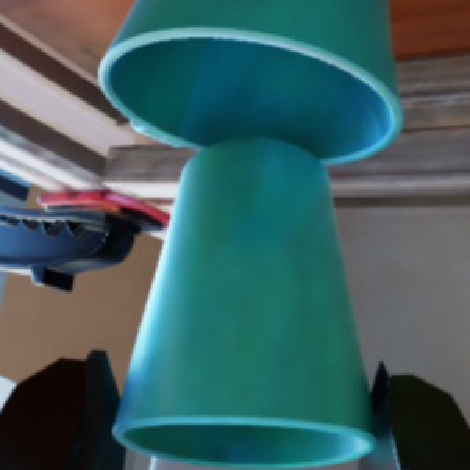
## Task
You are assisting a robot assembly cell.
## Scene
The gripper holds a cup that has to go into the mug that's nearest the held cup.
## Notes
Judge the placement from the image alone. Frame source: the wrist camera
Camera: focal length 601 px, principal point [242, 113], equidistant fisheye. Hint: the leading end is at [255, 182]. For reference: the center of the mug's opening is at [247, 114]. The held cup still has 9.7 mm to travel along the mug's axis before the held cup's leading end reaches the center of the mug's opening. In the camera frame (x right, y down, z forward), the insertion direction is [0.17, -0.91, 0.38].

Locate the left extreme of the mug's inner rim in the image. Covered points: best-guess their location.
[108, 90]
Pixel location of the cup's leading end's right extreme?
[328, 188]
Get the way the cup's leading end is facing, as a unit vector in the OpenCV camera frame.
[0.04, -0.74, 0.67]
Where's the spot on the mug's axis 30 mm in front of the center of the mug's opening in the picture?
[219, 270]
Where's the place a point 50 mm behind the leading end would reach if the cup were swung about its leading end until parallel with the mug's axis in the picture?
[211, 431]
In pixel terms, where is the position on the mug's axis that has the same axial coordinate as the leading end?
[239, 162]
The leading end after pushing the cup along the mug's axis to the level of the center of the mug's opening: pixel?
[262, 138]
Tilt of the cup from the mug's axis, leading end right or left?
left
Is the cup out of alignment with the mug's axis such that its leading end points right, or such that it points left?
left
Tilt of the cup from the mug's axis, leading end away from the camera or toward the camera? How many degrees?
away, 20°
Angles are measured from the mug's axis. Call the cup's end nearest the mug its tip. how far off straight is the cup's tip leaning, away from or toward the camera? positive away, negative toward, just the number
+20°
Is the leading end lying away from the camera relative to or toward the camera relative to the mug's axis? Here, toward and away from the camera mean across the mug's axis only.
away
